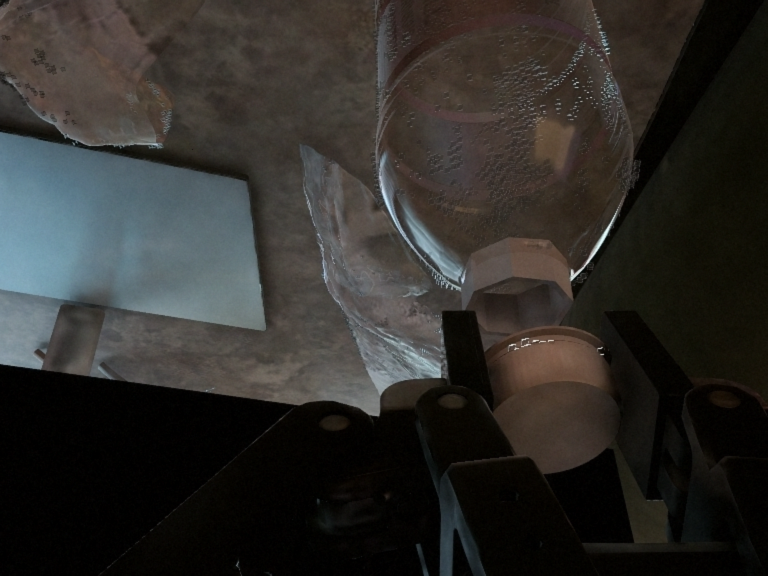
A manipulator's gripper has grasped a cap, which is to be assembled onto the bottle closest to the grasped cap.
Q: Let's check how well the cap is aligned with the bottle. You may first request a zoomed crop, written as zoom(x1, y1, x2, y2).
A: zoom(360, 250, 640, 530)
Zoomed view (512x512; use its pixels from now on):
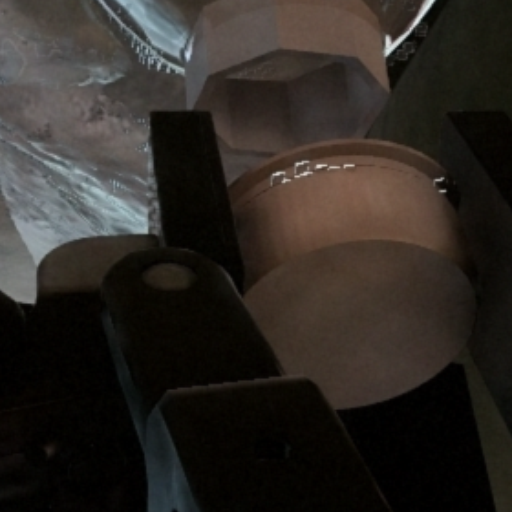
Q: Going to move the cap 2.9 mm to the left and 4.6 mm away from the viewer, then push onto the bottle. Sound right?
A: Not yet. Swing the cap's back end 7° to the left and 15° away from the viewer, pivoting on its leading end. Then make that move, and push it straight on.
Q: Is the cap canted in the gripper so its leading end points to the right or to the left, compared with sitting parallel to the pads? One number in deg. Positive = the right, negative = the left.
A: -4
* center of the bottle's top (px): (287, 107)
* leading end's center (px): (328, 237)
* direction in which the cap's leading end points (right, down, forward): [-0.06, -0.62, 0.79]
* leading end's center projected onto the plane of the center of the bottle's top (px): (309, 83)
